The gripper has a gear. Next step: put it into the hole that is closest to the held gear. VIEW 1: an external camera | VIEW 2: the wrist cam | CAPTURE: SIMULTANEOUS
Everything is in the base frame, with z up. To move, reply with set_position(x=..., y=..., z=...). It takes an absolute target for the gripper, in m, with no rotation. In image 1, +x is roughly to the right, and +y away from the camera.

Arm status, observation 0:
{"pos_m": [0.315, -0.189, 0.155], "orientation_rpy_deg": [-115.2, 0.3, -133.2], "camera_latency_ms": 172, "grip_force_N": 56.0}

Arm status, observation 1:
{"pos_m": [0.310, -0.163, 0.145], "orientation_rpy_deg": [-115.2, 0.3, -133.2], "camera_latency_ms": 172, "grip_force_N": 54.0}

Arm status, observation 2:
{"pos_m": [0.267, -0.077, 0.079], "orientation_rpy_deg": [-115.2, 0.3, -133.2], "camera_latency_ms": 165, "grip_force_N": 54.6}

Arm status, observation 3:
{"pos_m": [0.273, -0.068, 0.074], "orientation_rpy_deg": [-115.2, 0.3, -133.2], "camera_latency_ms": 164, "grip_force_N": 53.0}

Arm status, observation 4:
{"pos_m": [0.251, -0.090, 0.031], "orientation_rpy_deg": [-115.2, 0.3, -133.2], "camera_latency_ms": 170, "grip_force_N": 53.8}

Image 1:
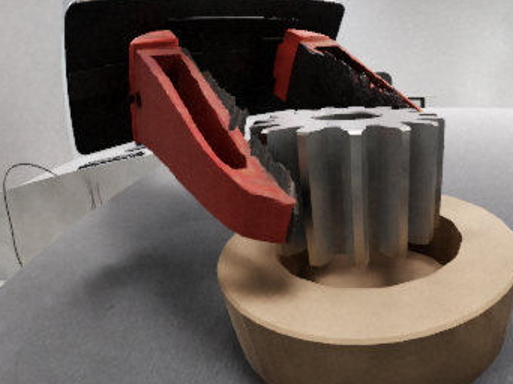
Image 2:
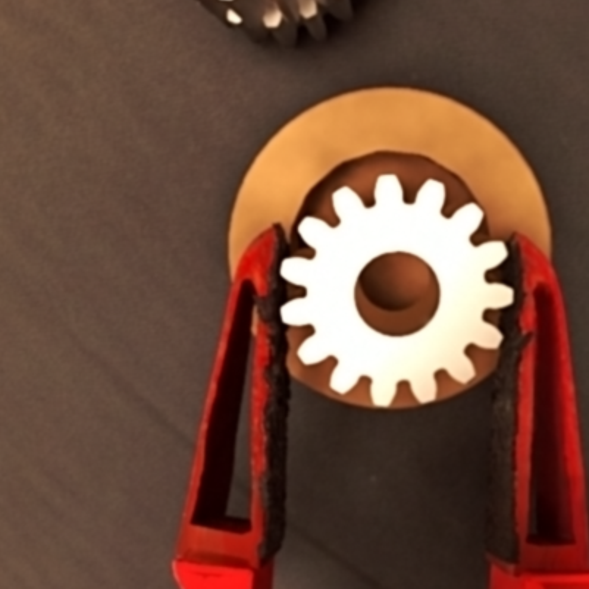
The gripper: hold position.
set_position(x=0.251, y=-0.090, z=0.031)

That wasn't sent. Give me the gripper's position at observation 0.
[0.315, -0.189, 0.155]

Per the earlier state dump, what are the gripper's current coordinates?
[0.251, -0.090, 0.031]
